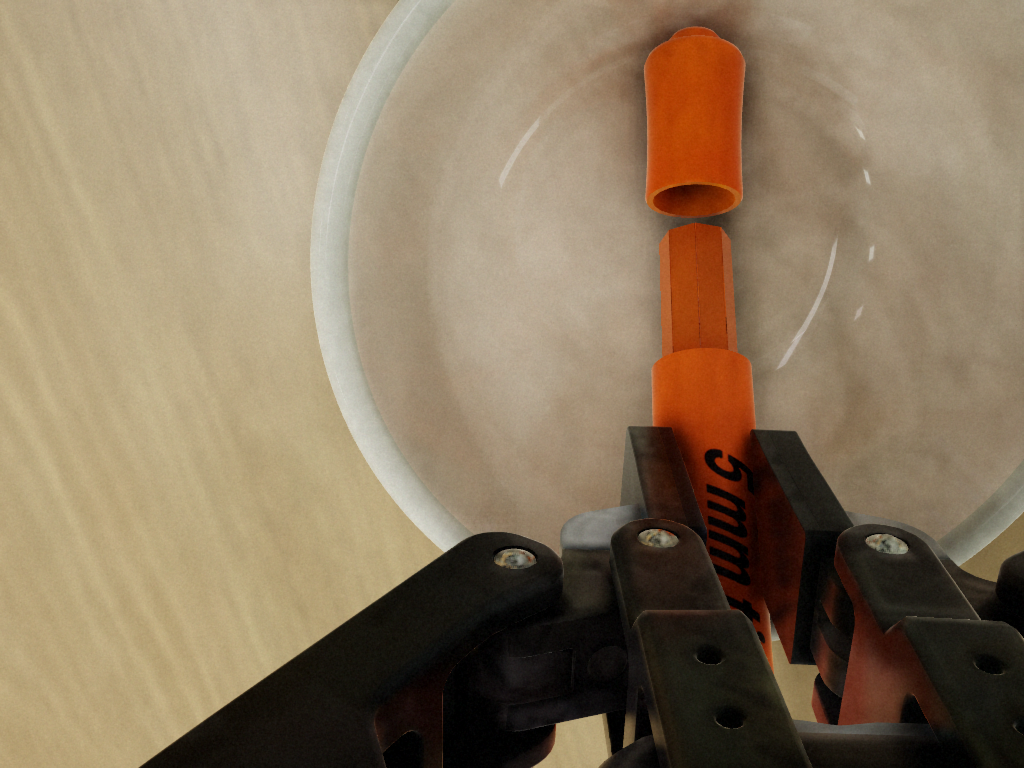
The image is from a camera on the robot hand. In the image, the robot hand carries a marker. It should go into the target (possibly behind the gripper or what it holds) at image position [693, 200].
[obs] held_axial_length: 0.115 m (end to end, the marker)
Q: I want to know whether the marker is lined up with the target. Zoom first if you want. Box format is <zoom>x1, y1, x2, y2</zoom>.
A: <zoom>490, 110, 900, 520</zoom>
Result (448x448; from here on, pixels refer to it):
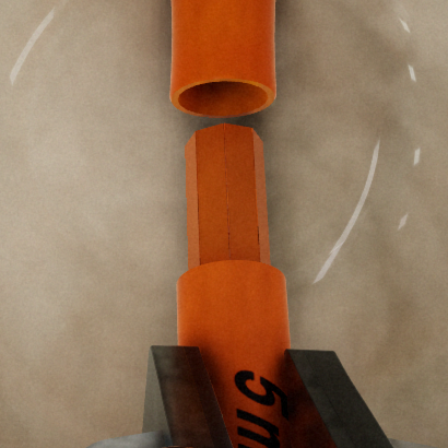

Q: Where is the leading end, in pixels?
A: [223, 144]

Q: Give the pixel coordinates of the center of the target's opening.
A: [222, 99]

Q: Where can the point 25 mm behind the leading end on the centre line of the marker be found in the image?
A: [229, 272]

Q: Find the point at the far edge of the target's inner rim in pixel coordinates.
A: [222, 115]

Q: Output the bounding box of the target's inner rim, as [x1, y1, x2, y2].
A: [178, 81, 267, 115]

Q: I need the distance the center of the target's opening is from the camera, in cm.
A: 18.8 cm

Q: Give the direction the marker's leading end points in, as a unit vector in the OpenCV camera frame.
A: [0.04, -0.91, 0.41]

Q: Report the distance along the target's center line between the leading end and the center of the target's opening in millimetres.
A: 4 mm

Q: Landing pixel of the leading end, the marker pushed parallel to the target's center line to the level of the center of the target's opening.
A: [223, 120]

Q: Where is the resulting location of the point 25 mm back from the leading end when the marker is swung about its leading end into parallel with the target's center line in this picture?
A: [222, 282]

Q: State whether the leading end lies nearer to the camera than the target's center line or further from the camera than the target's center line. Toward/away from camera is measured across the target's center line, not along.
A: further

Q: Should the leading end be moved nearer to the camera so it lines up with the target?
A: yes

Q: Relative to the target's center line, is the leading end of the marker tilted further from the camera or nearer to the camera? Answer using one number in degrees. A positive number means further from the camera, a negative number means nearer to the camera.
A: 12.1

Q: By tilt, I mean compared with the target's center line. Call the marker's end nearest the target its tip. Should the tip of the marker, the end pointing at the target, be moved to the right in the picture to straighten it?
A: Yes

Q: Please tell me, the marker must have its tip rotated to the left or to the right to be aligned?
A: To the right.
